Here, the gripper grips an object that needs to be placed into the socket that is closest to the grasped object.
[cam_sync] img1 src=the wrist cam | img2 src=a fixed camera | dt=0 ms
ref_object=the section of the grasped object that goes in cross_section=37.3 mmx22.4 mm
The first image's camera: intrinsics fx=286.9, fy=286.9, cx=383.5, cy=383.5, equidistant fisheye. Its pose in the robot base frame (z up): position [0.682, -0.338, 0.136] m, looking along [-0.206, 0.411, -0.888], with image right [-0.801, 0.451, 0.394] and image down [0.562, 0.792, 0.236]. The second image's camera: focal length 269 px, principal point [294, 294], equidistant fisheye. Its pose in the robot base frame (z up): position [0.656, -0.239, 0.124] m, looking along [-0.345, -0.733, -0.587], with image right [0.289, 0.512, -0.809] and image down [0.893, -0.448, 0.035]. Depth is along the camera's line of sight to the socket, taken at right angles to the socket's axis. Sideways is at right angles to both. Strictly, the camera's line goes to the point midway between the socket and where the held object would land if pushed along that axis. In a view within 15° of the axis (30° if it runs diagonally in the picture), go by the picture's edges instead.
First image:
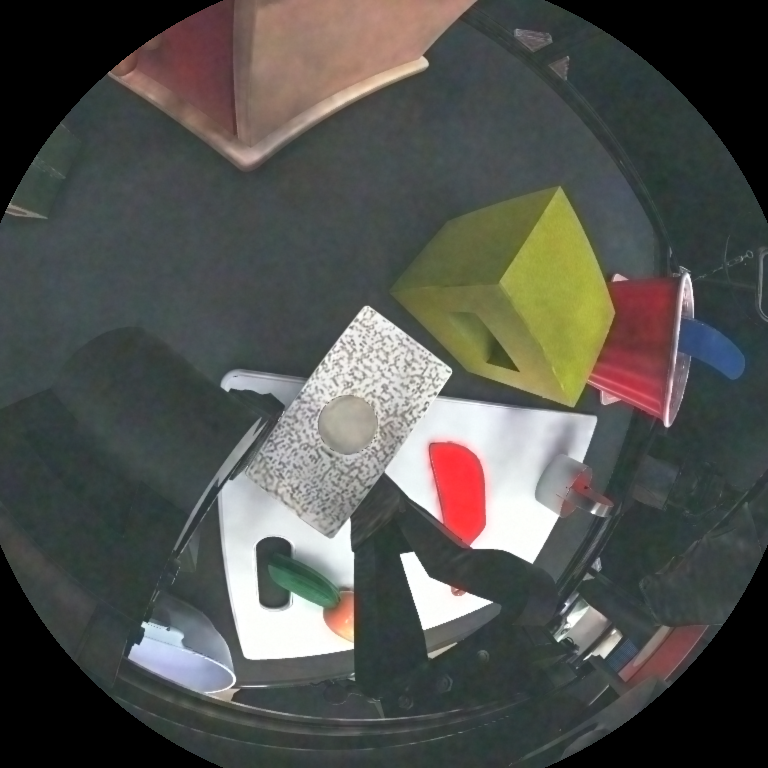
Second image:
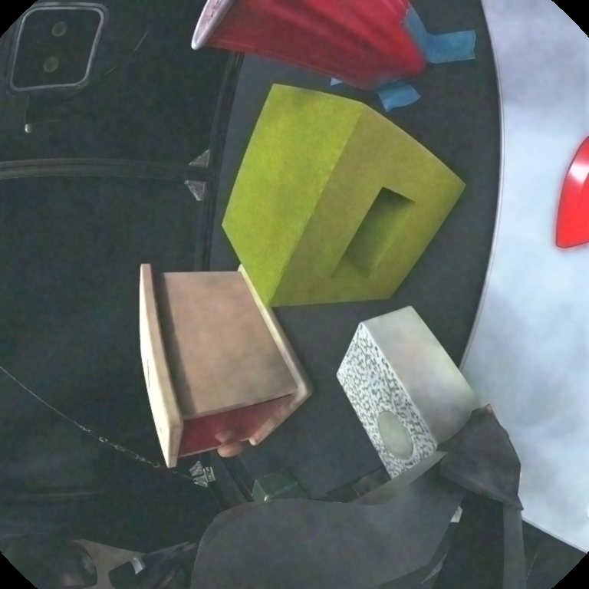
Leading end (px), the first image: [402, 342]
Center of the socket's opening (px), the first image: [481, 341]
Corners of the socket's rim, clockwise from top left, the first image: [439, 311], [475, 312], [521, 372], [485, 362]
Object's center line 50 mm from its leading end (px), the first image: [322, 457]
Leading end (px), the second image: [370, 342]
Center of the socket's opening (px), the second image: [375, 238]
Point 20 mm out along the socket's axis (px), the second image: [411, 273]
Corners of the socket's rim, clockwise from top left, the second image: [382, 186], [417, 202], [368, 278], [329, 277]
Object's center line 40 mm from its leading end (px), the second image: [427, 433]
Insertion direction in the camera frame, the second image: [-0.45, -0.68, 0.58]
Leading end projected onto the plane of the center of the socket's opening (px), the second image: [336, 298]
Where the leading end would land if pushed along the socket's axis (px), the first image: [440, 292]

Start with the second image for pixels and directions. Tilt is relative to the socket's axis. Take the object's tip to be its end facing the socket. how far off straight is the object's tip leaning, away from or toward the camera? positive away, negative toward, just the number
+4°

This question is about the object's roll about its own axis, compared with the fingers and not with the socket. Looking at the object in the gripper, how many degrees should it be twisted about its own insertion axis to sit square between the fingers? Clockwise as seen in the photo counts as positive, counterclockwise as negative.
10°

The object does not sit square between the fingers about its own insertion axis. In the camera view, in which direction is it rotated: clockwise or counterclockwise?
Counterclockwise

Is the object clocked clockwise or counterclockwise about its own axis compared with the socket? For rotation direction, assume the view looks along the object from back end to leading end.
Counterclockwise

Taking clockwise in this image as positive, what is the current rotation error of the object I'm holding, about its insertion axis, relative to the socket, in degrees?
-19°

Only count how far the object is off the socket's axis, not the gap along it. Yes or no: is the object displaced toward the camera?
No

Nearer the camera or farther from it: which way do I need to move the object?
Nearer the camera.
